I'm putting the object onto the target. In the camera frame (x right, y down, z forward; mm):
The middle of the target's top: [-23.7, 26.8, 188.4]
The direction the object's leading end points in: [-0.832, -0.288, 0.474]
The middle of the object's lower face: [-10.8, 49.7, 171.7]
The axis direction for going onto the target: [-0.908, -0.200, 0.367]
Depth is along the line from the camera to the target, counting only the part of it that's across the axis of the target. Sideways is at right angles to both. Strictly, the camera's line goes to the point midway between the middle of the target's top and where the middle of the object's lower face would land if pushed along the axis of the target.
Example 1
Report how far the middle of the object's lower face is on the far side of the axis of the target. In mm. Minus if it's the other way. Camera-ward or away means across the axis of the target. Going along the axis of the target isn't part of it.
-4.1
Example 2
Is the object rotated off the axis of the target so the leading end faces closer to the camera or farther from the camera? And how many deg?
Farther, 5.3°
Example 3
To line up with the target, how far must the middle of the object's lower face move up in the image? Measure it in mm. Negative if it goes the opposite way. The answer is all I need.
21.2
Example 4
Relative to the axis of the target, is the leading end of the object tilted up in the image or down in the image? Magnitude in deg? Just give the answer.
Up, 7.4°
